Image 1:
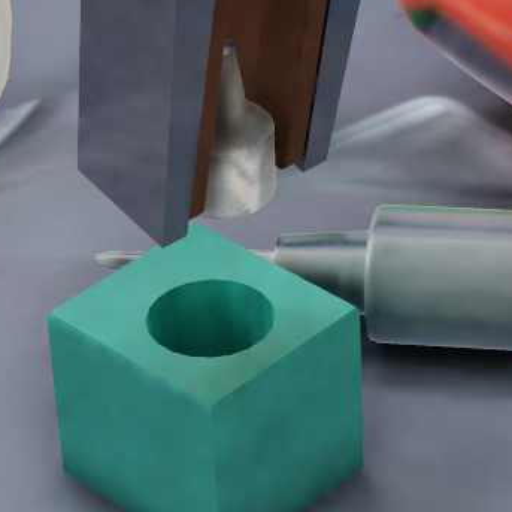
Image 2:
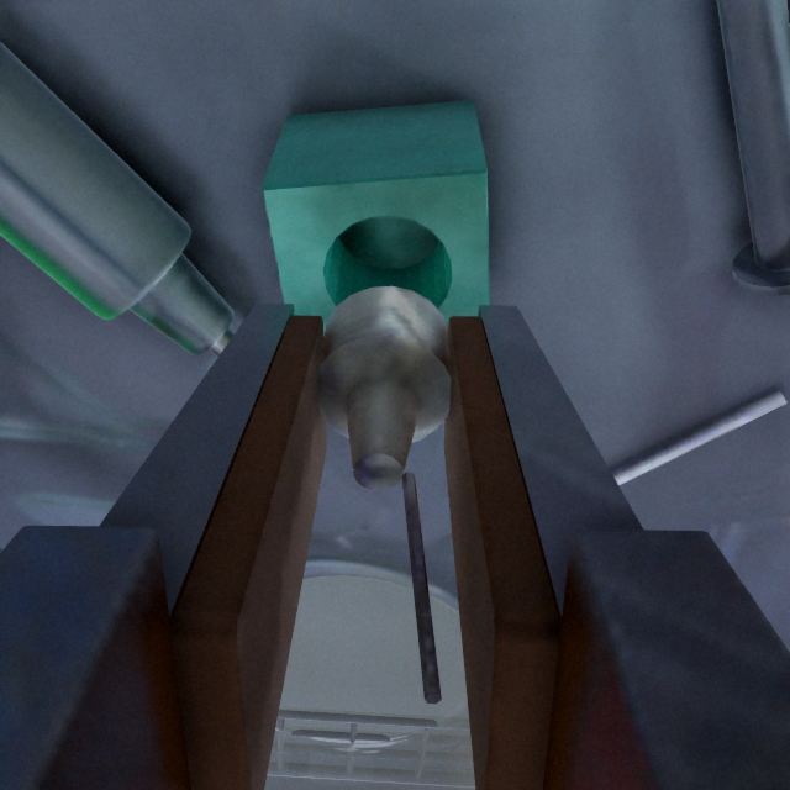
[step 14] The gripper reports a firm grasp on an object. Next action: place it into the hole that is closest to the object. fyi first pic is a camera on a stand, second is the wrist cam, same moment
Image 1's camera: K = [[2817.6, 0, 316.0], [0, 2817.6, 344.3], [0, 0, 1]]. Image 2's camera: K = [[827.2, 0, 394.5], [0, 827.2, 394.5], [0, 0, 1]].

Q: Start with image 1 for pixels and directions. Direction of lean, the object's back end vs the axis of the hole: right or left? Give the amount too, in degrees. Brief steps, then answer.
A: Leading end at (221, 188)
10 mm back along its center line: (219, 118)
If it were straight, that would be at (217, 118)
The difference has a component of 1.4 px right
At about 8.48 px/mm, that's 1.4 / 8.48 = 0.2 mm
Its back end leans asin(0.2 / 10) = 1° that way, so its leading end points left
Final answer: Right, 1 degree

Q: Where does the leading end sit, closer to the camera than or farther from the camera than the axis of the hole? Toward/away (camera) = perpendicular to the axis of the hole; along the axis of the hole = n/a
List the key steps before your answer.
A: Image 1: leading end at (221, 188), hole at (210, 317)
Image 2: leading end at (387, 342), hole at (387, 275)
Let g be the gap along the axis, d the offset away from image 1's camera, and s the offset to the right in image 1
s ≈ 2.4 mm
In image 1 it looks 15.4 mm out along the axis: 0.8 g + 0.6 d = 15.4
In image 2 it looks 0.3 mm across the axis (right is positive): -0.58 d - 0.81 s = 0.3
Solving: g = 22.2 mm, d = -3.9 mm
Final answer: Closer
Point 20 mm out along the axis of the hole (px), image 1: (201, 186)
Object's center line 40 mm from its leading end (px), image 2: (362, 687)
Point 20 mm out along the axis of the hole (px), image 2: (383, 365)
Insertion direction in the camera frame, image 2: [0.02, -0.60, 0.80]
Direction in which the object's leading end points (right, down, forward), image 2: [0.03, -0.59, 0.80]
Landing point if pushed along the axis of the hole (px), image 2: (391, 243)
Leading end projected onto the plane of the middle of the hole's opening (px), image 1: (230, 334)
